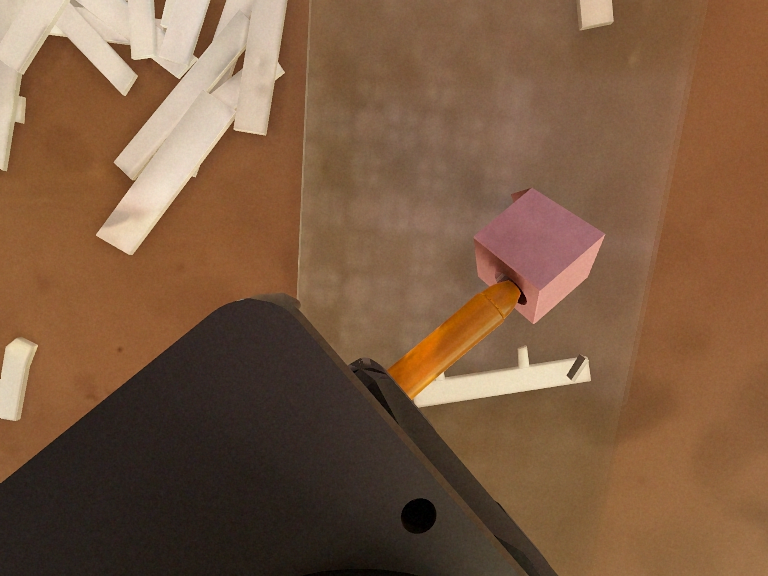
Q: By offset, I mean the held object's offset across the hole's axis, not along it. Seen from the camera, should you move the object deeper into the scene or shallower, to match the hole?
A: Deeper

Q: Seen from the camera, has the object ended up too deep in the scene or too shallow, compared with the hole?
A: Too shallow

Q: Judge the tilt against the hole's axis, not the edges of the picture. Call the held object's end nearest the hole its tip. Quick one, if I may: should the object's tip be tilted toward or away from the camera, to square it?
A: Away

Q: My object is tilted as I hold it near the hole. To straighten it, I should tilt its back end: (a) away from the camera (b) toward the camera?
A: b

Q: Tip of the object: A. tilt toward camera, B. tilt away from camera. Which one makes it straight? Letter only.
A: B
